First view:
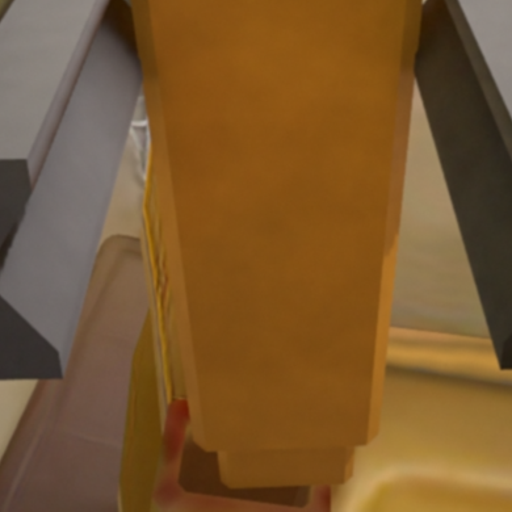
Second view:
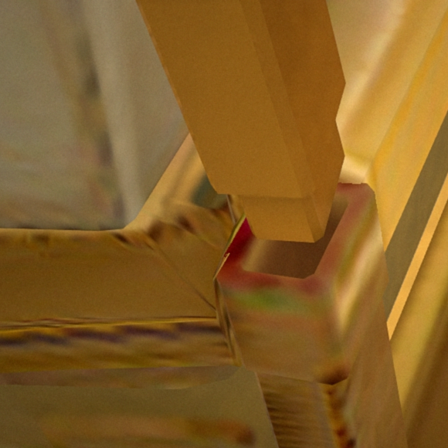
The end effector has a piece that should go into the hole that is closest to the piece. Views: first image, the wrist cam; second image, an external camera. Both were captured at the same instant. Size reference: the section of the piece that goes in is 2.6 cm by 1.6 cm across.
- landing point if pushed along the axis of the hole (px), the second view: [303, 210]

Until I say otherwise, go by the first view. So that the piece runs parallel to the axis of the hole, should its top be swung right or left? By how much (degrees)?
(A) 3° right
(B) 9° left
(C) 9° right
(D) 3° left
C

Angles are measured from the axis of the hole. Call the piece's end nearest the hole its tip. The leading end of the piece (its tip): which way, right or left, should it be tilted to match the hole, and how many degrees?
Left, 9°

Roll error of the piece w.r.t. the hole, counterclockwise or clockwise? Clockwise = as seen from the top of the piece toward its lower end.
counterclockwise
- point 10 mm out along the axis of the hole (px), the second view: [288, 197]
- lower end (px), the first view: [285, 448]
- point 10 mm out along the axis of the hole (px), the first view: [255, 435]
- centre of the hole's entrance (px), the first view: [248, 461]
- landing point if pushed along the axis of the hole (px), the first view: [281, 461]

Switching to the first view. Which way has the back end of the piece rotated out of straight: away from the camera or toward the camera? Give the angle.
Toward the camera, 3°

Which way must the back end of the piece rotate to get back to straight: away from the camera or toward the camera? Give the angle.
Away from the camera, 3°
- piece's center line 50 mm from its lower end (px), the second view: [244, 20]
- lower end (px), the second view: [299, 193]

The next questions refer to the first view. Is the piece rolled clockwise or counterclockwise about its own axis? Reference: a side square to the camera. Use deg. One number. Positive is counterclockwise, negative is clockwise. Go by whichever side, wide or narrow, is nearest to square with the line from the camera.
1
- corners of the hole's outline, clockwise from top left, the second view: [282, 187], [353, 195], [311, 280], [235, 269]
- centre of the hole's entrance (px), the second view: [296, 231]
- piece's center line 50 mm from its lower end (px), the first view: [282, 294]

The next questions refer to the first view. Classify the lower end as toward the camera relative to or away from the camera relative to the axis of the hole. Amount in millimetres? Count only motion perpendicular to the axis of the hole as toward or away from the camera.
away, 2.1 mm

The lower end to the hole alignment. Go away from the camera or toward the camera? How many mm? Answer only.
toward, 2.1 mm

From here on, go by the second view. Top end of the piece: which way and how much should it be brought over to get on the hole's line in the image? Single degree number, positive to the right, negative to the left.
4°

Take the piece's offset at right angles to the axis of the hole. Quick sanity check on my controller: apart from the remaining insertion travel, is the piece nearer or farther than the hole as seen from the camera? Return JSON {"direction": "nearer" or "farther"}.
{"direction": "farther"}

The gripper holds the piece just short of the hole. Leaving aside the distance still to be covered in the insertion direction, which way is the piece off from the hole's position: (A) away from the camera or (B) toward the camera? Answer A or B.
A
